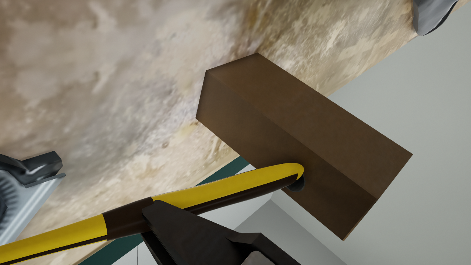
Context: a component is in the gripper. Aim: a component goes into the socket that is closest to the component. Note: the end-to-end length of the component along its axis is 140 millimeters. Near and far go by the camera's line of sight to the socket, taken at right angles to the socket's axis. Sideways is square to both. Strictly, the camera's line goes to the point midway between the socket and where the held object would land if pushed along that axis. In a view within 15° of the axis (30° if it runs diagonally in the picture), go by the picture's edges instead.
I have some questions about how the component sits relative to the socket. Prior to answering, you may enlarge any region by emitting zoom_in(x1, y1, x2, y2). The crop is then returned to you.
zoom_in(230, 120, 360, 250)
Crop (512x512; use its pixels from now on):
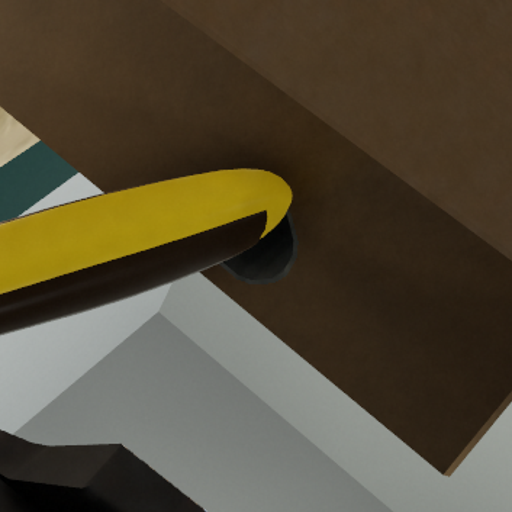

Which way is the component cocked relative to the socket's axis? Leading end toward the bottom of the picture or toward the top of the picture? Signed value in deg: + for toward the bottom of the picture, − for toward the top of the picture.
17.7

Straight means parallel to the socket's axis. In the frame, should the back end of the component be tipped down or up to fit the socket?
down

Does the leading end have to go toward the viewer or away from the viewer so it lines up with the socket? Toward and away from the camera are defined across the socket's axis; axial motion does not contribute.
Away

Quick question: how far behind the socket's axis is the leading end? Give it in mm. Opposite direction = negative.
-9

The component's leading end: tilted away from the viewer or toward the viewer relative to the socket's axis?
Toward

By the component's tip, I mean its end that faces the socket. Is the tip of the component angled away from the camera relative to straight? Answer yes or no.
no

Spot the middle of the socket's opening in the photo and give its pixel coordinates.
(248, 231)

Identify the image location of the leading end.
(282, 197)

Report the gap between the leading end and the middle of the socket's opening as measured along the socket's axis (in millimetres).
2 mm

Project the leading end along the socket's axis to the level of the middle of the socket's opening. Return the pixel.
(292, 188)
